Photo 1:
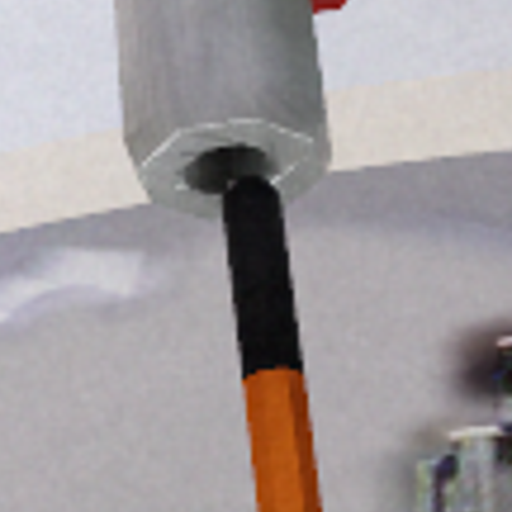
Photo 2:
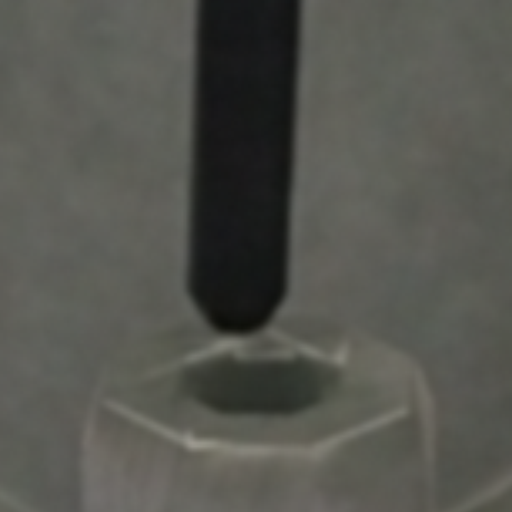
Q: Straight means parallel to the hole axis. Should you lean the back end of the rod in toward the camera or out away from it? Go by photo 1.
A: toward
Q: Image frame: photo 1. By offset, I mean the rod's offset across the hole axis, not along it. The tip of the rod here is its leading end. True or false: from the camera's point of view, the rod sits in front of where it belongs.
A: True
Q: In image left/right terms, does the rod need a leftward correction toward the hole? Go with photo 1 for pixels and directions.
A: Yes
